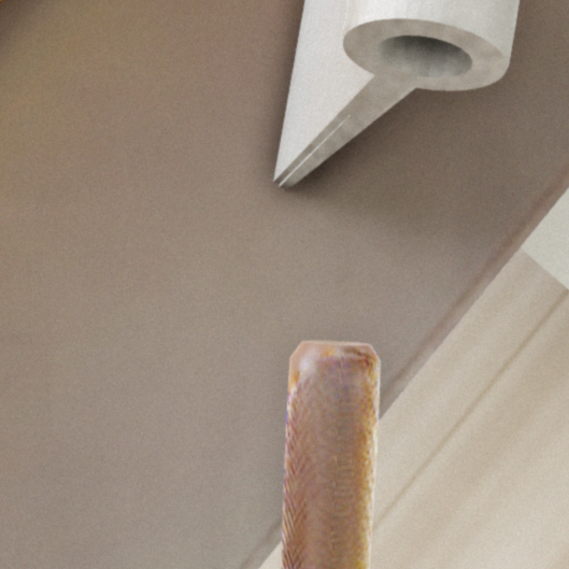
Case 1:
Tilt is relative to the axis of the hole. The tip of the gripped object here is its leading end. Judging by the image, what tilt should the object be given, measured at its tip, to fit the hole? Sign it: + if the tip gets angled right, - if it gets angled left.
7°

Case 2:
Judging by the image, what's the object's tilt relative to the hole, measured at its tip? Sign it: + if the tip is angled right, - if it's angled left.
-7°

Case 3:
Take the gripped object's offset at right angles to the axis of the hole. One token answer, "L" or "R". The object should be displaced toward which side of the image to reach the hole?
R

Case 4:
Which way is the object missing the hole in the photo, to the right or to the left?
It's missing it to the left.

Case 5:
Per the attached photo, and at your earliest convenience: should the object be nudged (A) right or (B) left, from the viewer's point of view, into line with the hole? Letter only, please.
A

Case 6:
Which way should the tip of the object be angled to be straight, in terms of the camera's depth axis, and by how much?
Away from the camera, 8°

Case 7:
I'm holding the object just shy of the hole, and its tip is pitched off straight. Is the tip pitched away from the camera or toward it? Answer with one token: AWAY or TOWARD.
TOWARD
